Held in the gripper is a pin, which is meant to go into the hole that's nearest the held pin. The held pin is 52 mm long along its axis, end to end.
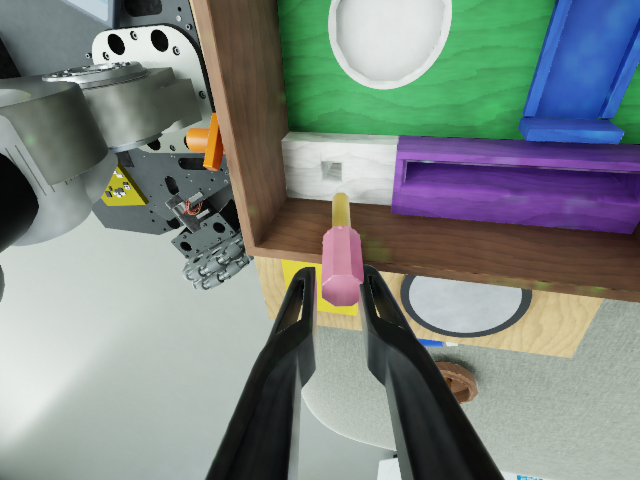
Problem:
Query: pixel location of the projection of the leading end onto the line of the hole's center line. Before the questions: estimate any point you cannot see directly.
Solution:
(327, 182)
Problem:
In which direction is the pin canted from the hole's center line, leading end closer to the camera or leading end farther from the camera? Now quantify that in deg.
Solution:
farther, 5°
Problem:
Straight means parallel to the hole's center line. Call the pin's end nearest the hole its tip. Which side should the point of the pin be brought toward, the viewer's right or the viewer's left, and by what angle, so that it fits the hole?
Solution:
The viewer's right, 10°
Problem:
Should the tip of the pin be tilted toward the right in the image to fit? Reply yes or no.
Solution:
yes
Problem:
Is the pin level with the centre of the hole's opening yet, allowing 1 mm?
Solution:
no
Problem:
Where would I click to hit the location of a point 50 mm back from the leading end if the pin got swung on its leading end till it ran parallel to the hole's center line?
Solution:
(305, 286)
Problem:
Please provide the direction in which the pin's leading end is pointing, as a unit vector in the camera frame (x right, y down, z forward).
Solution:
[0.04, -0.58, 0.82]
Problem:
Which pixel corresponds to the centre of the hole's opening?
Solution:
(332, 172)
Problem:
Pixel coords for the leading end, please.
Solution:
(340, 196)
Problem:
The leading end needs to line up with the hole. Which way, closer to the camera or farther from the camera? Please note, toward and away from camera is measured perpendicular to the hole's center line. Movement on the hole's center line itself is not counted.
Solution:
closer
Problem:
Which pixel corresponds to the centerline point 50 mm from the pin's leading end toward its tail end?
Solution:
(342, 286)
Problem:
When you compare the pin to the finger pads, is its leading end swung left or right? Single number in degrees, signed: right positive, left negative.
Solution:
2
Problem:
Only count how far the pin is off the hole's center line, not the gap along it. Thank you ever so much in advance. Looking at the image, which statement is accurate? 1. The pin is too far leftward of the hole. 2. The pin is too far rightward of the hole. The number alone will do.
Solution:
2
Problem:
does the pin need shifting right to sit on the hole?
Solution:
no
